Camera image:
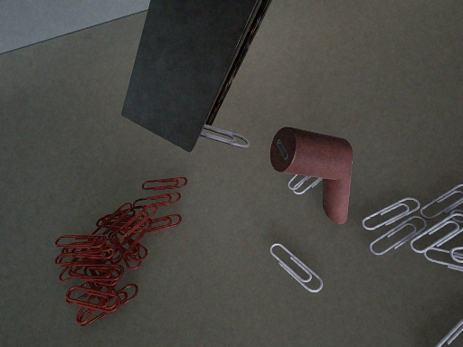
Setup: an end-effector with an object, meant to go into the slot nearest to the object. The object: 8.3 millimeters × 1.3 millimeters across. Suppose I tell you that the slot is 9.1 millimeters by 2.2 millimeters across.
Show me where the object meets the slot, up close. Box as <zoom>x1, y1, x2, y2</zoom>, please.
<zoom>170, 80, 310, 220</zoom>
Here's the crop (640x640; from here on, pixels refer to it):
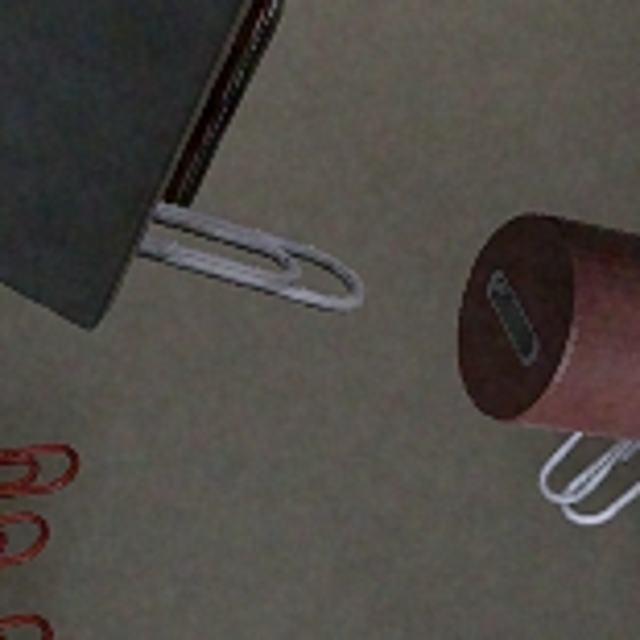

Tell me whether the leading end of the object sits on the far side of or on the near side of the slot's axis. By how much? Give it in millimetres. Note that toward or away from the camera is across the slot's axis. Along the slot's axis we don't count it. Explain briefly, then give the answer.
Leading end at (364, 292), slot at (512, 316)
Gap along the axis ≈ 14.3 mm
Pushed straight in, it lands at (513, 318)
Its miss has a component of 1.8 px to the near side
Scale that way ≈ 6.45 px/mm
Offset = 1.8 / 6.45 = 0.3 mm
=> 0.3 mm to the near side

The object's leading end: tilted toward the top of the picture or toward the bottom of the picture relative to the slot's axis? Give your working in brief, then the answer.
Leading end at (364, 292)
10 mm back along its center line: (250, 258)
If it were straight, that would be at (250, 272)
The difference has a component of 13.8 px toward the top of the picture
At about 13.05 px/mm, that's 13.8 / 13.05 = 1.1 mm
Its tail end leans asin(1.1 / 10) = 6° that way, so its leading end points toward the bottom of the picture
=> Down
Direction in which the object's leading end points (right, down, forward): [0.90, 0.23, 0.36]
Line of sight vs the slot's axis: 57°
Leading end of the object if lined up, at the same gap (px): (362, 290)
